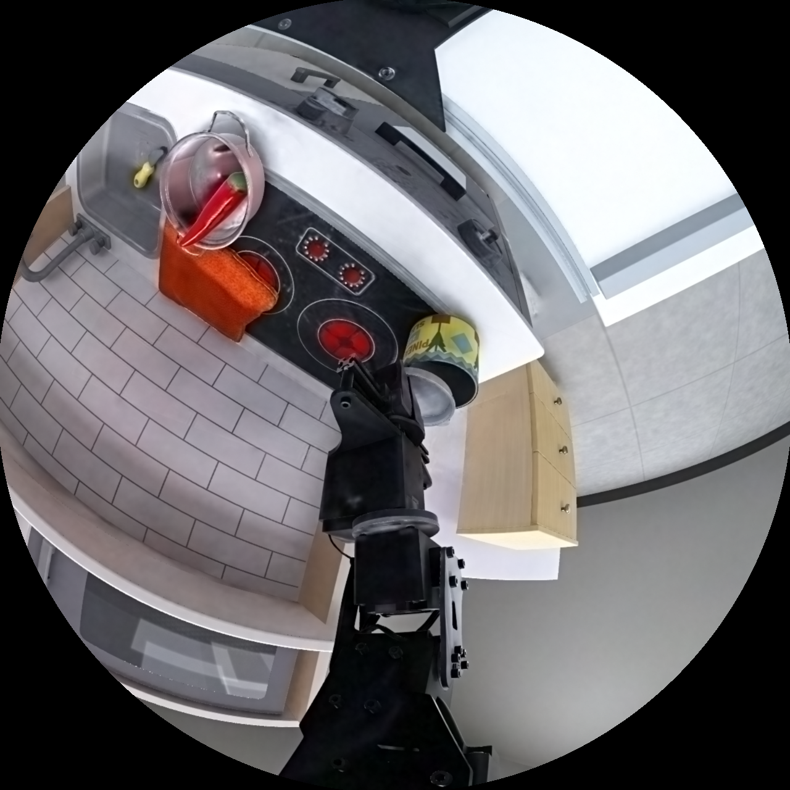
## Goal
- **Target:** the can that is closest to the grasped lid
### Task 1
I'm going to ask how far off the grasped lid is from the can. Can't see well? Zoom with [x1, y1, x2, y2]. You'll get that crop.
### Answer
[300, 280, 520, 500]
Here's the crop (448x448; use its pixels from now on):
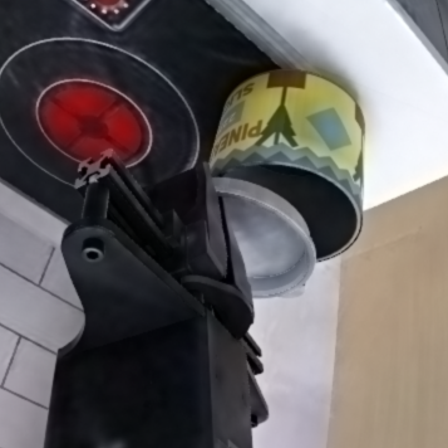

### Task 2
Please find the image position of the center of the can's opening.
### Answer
(279, 218)

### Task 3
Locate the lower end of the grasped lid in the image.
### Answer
(235, 230)

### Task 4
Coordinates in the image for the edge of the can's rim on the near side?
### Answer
(291, 166)

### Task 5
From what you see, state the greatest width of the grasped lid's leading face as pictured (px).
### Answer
152 px

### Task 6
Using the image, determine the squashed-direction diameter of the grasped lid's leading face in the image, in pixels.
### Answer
92 px

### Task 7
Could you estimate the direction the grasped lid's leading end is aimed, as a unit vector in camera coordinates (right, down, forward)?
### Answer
[0.27, -0.77, 0.58]

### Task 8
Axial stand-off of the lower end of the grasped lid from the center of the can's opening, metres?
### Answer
0.0059 m

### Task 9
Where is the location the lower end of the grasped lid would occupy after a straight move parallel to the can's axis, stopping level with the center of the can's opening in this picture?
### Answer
(237, 218)

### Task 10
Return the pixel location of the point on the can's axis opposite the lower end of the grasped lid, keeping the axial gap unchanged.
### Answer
(277, 230)

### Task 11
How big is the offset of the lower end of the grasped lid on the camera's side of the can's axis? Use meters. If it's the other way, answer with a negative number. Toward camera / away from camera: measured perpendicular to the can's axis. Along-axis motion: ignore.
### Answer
-0.0051

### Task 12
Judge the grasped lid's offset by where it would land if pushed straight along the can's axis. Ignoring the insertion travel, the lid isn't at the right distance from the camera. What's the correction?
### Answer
Bring it closer to the camera.

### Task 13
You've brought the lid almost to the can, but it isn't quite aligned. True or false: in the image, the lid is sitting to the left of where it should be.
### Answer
True

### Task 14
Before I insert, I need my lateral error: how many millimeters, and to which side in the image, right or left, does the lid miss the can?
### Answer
15.7 mm, left

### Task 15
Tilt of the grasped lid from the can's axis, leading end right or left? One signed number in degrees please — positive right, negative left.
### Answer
3.4

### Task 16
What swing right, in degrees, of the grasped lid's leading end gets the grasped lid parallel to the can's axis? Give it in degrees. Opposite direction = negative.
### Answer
-3.4

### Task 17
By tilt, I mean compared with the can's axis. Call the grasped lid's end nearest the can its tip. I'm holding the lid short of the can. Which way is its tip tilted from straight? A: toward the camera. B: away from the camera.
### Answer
B

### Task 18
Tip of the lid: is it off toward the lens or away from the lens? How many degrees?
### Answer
Away from the lens, 1.8°
